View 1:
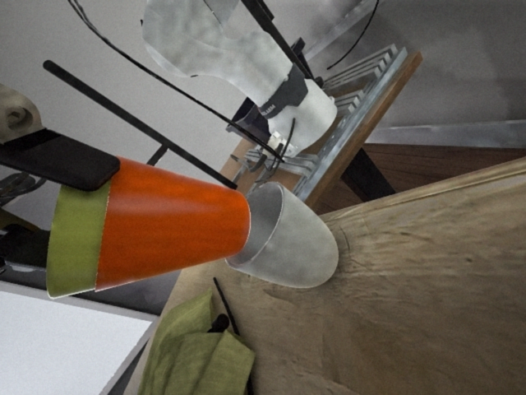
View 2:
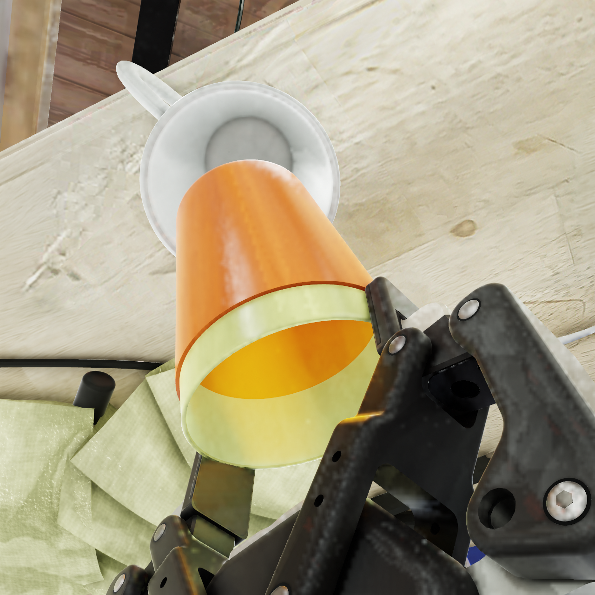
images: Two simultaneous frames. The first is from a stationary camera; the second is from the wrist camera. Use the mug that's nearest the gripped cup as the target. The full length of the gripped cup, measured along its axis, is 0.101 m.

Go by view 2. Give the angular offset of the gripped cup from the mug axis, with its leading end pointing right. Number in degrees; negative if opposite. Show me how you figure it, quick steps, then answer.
Leading end at (244, 217)
50 mm back along its center line: (269, 293)
If it were straight, that would be at (238, 247)
The difference has a component of 29.3 px right
At about 2.73 px/mm, that's 29.3 / 2.73 = 10.7 mm
Its rear end leans asin(10.7 / 50) = 12° that way, so its leading end points left
Final answer: -12

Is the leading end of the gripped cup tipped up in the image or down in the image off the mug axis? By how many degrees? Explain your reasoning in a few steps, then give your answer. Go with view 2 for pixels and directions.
Leading end at (244, 217)
50 mm back along its center line: (269, 293)
If it were straight, that would be at (238, 247)
The difference has a component of 50.9 px down in the image
At about 2.59 px/mm, that's 50.9 / 2.59 = 19.7 mm
Its rear end leans asin(19.7 / 50) = 23° that way, so its leading end points up in the image
Final answer: Up, 23 degrees

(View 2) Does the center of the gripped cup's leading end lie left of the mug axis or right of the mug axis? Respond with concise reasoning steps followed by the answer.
Leading end at (244, 217), mug at (241, 188)
Gap along the axis ≈ 16.6 mm
Pushed straight in, it lands at (245, 210)
Its miss has a component of 3.7 px right
Scale that way ≈ 2.14 px/mm
Offset = 3.7 / 2.14 = 1.7 mm
Final answer: Right

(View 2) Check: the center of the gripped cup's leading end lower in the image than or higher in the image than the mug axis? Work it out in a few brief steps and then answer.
Leading end at (244, 217), mug at (241, 188)
Gap along the axis ≈ 16.6 mm
Pushed straight in, it lands at (245, 210)
Its miss has a component of 21.4 px down in the image
Scale that way ≈ 2.14 px/mm
Offset = 21.4 / 2.14 = 10.0 mm
Final answer: Lower

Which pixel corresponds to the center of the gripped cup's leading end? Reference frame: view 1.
(232, 222)

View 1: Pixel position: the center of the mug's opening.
(250, 220)

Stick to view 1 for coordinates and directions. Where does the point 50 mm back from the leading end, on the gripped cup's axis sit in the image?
(173, 220)

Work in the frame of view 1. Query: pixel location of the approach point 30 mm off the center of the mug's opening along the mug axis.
(225, 205)

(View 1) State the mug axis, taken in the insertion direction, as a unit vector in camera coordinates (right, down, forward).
[0.75, 0.51, 0.43]

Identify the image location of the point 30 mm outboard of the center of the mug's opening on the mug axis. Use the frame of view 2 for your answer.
(237, 200)

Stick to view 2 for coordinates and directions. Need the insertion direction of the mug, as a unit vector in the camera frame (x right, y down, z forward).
[-0.05, -0.35, 0.93]

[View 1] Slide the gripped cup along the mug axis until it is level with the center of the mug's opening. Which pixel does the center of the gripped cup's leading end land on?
(246, 229)
